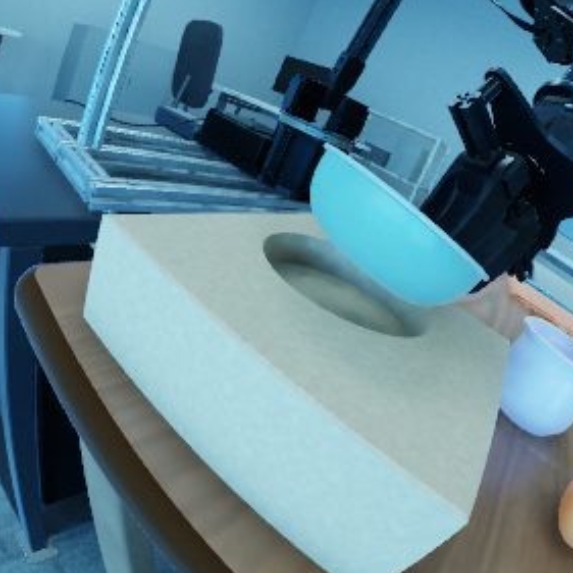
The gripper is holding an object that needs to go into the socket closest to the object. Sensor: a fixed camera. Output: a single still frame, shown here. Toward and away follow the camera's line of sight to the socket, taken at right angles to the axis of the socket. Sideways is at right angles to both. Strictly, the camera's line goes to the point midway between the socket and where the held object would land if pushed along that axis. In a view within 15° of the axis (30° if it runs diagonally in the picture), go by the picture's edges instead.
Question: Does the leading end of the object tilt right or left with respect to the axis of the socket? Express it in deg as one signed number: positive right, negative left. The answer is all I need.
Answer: -12
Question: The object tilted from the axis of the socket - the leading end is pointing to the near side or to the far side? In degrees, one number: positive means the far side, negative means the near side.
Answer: -8
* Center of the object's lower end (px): (365, 262)
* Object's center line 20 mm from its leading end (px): (401, 217)
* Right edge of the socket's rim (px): (432, 321)
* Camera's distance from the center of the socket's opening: 14.3 cm
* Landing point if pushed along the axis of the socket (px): (354, 283)
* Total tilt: 15°
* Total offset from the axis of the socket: 3.5 mm
